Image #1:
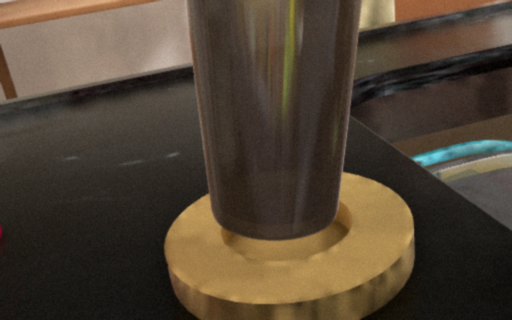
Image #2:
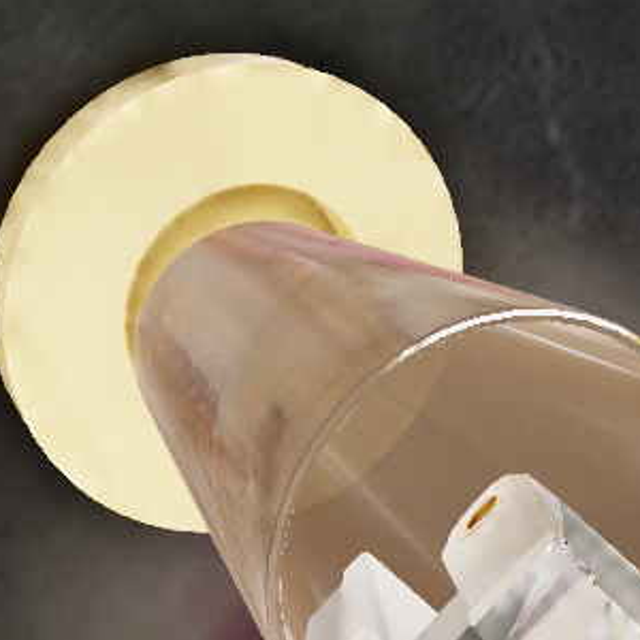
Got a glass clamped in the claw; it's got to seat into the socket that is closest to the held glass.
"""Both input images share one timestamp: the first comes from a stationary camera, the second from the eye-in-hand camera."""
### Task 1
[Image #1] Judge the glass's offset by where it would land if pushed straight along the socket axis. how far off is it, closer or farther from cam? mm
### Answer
farther, 3.5 mm

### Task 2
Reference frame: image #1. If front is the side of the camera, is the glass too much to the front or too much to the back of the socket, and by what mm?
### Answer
Too much to the back, 3.5 mm.

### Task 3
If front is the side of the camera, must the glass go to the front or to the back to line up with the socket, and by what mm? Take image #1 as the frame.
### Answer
To the front, 3.5 mm.

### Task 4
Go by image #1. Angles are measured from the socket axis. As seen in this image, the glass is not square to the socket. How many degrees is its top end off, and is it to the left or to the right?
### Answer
7.0 degrees, to the right

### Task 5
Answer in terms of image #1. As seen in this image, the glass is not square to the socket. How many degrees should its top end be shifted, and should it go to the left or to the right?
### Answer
7.0 degrees, to the left

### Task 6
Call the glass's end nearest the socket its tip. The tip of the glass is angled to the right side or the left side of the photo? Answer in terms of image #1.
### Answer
It is angled to the left side.

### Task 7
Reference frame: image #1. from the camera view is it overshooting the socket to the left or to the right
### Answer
to the left

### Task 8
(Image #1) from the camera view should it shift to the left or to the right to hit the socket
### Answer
to the right

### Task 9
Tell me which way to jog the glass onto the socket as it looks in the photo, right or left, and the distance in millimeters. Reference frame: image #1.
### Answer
Right, 4.0 millimeters
